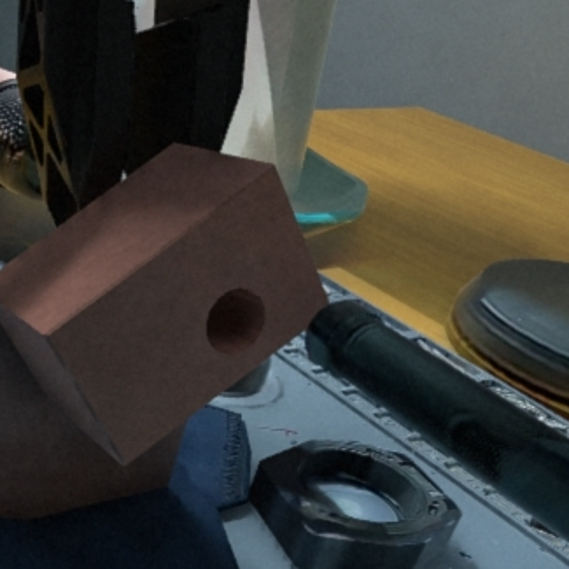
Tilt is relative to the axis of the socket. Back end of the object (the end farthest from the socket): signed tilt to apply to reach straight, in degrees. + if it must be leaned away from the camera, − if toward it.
-3°

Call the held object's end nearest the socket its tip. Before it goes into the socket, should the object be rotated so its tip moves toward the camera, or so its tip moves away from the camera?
It should be rotated so its tip moves away from the camera.

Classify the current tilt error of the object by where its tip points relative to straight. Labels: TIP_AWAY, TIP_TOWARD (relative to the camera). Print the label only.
TIP_TOWARD

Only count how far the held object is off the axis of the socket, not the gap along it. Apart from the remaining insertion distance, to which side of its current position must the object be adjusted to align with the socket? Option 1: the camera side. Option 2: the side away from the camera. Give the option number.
1

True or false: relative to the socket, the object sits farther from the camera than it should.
True

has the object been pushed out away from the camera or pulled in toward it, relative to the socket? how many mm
pushed out away from the camera, 3.6 mm

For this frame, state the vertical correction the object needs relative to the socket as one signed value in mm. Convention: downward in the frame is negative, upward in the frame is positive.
-5.2 mm

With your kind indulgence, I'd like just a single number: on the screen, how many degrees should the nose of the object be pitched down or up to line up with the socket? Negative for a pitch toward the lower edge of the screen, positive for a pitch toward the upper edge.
-7°
